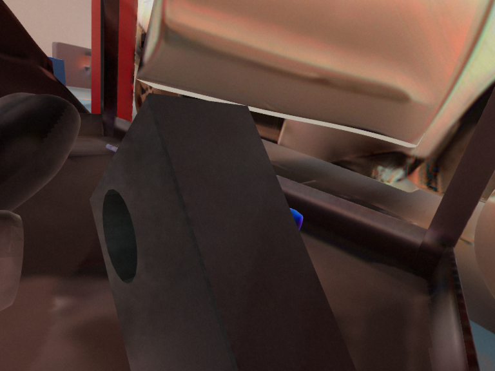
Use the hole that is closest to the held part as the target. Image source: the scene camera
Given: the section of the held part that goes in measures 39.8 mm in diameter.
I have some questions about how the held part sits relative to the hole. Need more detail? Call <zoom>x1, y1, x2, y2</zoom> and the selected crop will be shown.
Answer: <zoom>0, 110, 250, 360</zoom>
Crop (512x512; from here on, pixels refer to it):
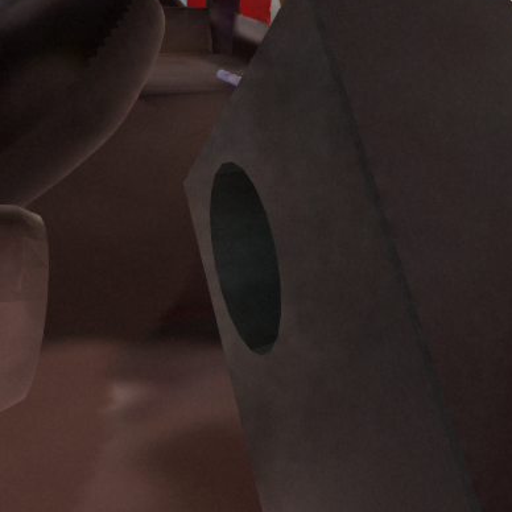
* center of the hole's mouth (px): (241, 257)
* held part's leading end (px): (27, 305)
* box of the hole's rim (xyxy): [210, 161, 280, 354]
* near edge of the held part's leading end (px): (48, 303)
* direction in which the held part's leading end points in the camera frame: [0.65, 0.10, 0.75]
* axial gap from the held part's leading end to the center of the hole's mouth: 0.0336 m

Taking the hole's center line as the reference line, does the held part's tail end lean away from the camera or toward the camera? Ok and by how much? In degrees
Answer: toward, 7.4 degrees

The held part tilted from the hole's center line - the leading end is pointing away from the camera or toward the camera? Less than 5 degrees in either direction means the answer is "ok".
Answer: away

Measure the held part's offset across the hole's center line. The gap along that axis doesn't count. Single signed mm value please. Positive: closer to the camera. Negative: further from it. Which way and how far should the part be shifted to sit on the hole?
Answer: 23.6

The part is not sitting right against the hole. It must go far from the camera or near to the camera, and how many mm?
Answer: Near to the camera, by 23.6 mm.

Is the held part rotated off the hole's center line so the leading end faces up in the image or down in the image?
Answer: down

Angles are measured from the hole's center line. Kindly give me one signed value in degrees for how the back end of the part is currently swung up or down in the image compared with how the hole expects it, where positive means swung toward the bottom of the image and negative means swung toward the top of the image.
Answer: -11.1°
